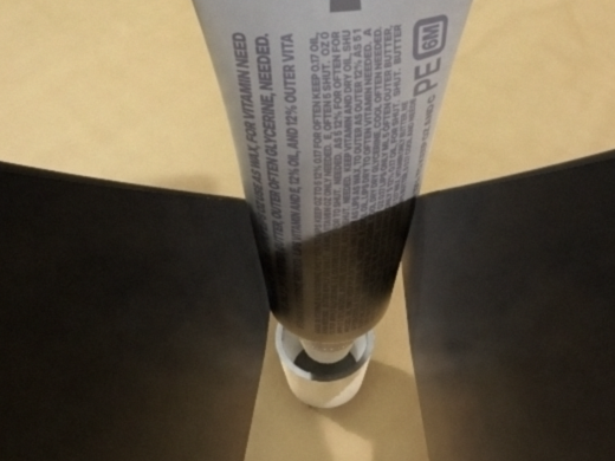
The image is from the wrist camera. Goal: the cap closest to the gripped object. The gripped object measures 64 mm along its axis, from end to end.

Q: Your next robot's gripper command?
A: Swing the gripped object's rear end 5.3 deg toward the viewer, pivoting on its leading end. Shift the gripped object 1.9 mm away from the viewer. Then guide it straight in.
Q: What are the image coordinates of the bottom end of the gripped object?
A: (327, 344)
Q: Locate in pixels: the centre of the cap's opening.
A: (324, 336)
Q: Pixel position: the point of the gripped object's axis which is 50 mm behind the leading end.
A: (338, 68)
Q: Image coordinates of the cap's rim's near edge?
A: (323, 375)
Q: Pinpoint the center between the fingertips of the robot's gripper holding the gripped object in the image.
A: (330, 232)
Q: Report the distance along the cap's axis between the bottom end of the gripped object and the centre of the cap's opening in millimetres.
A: 1.2 mm
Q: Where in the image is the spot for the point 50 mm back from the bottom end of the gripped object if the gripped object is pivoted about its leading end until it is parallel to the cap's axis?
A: (332, 104)
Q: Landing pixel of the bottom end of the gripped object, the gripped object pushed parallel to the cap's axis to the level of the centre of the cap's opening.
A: (327, 347)
